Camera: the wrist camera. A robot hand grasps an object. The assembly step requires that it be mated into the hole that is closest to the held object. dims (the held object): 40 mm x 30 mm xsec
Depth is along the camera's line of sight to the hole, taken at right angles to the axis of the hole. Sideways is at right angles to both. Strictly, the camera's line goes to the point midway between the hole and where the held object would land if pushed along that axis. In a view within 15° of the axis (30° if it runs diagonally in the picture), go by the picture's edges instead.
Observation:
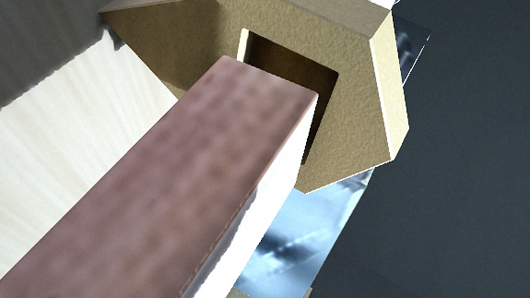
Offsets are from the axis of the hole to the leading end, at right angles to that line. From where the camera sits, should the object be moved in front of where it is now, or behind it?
in front
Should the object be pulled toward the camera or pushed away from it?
pulled
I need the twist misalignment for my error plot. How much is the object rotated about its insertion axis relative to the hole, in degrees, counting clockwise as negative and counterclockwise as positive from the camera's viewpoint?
4°
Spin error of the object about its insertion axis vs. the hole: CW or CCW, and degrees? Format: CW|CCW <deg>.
CCW 4
